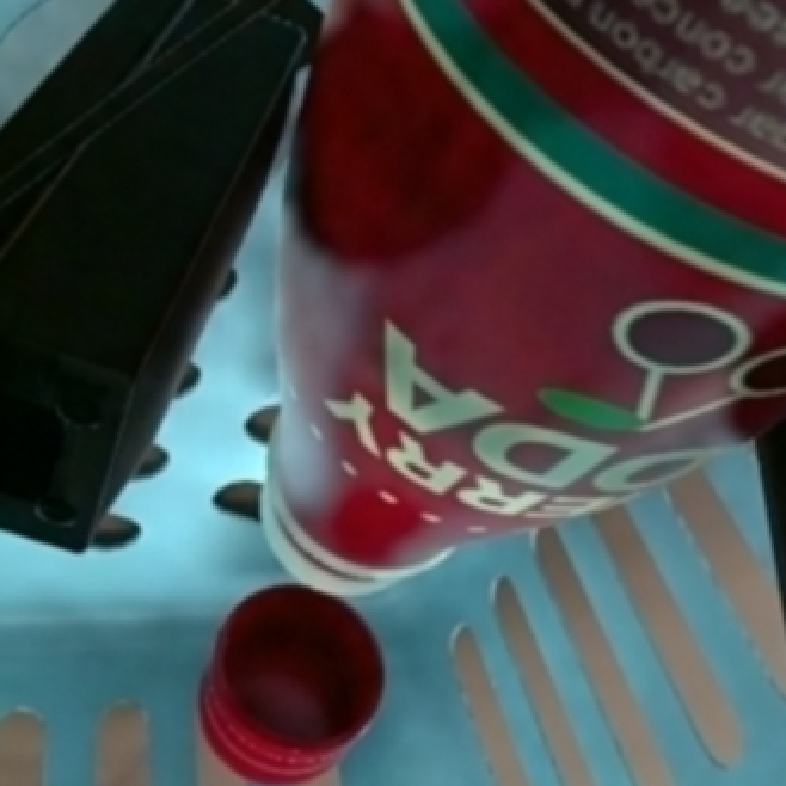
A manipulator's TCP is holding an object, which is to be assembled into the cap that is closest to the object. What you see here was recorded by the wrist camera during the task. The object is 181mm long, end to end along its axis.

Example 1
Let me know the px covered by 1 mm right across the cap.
5.5
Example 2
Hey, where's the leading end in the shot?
(348, 506)
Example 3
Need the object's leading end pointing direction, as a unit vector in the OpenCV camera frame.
[-0.32, 0.53, 0.78]
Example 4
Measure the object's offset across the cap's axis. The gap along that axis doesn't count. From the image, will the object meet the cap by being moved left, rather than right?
No
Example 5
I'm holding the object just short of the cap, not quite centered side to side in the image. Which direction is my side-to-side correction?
Rightward.
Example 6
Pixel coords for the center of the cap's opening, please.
(302, 661)
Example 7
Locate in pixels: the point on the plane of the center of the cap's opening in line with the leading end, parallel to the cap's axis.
(282, 630)
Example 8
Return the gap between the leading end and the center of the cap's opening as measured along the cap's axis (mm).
39
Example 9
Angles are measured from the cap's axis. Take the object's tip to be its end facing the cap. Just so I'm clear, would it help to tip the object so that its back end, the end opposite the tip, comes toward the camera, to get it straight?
No
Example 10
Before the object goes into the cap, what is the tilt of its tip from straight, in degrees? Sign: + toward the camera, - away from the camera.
-18°
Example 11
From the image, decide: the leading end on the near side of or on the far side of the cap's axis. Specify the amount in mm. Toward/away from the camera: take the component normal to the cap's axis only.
3 mm to the far side
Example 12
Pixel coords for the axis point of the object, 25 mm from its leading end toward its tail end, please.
(389, 449)
